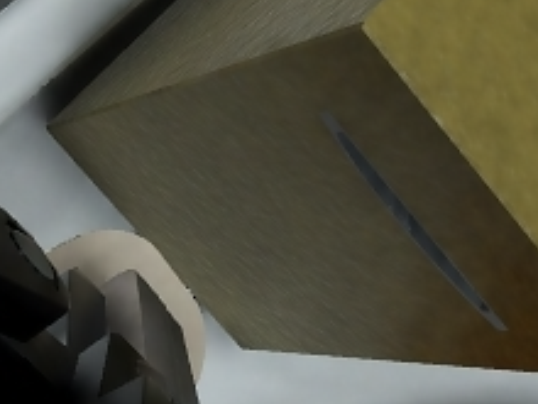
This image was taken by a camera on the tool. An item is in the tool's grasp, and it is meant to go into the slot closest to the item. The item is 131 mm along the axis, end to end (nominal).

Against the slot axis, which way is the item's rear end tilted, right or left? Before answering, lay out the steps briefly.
Leading end at (173, 273)
10 mm back along its center line: (123, 322)
If it were straight, that would be at (126, 327)
The difference has a component of 4.1 px left
At about 7.38 px/mm, that's 4.1 / 7.38 = 0.6 mm
Its rear end leans asin(0.6 / 10) = 3° that way, so its leading end points right
So: left
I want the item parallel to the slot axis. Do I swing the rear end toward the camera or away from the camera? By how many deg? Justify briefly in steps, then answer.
If it were straight, the item would be seen about 72° from end-on
It's seen about 68° from end-on
Its rear end leans 72 - 68 = 4° toward the camera, so its leading end points away from the camera
So: away, 4°
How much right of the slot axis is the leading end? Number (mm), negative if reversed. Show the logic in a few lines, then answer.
Leading end at (173, 273), slot at (410, 224)
Gap along the axis ≈ 19.3 mm
Pushed straight in, it lands at (257, 178)
Its miss has a component of 145.8 px left
Scale that way ≈ 7.27 px/mm
Offset = 145.8 / 7.27 = 20.1 mm
So: -20.1
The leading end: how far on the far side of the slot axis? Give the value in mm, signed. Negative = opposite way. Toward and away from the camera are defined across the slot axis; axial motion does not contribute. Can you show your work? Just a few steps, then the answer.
Leading end at (173, 273), slot at (410, 224)
Gap along the axis ≈ 19.3 mm
Pushed straight in, it lands at (257, 178)
Its miss has a component of 64.3 px away from the camera
Scale that way ≈ 3.08 px/mm
Offset = 64.3 / 3.08 = 20.9 mm
So: 20.9
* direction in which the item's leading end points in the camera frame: [0.63, -0.57, 0.53]
